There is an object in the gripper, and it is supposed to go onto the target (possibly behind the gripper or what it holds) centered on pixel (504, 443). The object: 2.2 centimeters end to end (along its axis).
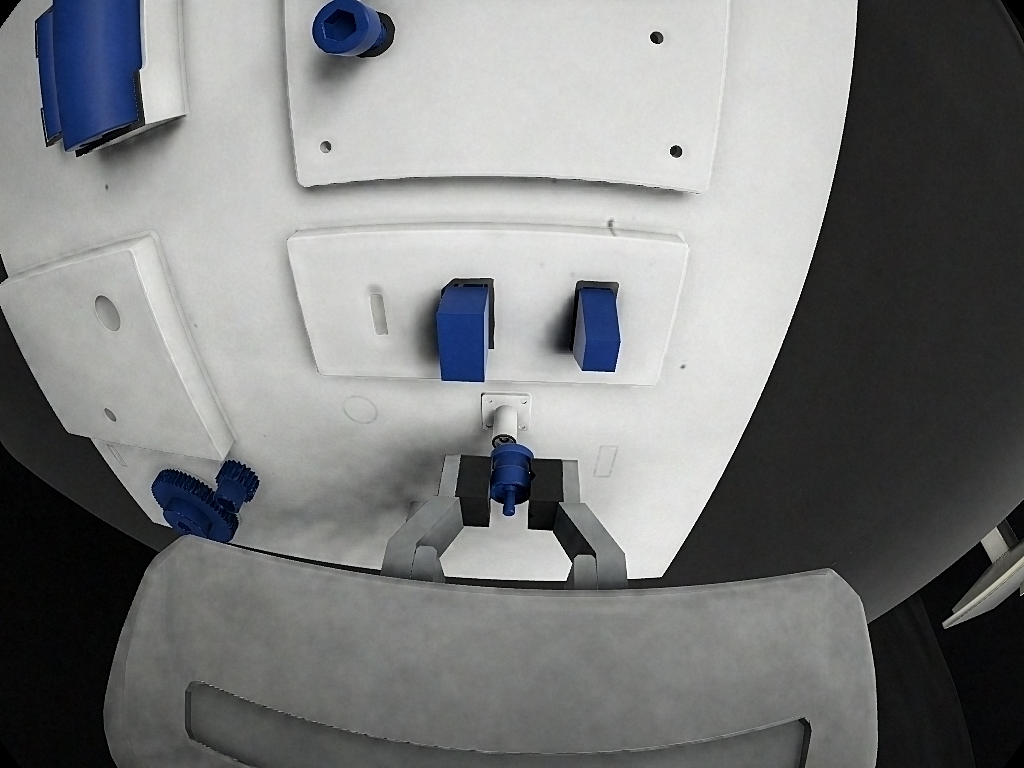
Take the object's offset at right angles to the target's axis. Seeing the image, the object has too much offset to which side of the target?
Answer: The right
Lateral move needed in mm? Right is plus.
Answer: -2.9 mm
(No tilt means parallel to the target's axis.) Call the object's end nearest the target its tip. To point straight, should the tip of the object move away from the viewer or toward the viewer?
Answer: away
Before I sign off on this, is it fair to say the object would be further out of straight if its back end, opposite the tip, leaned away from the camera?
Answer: Yes
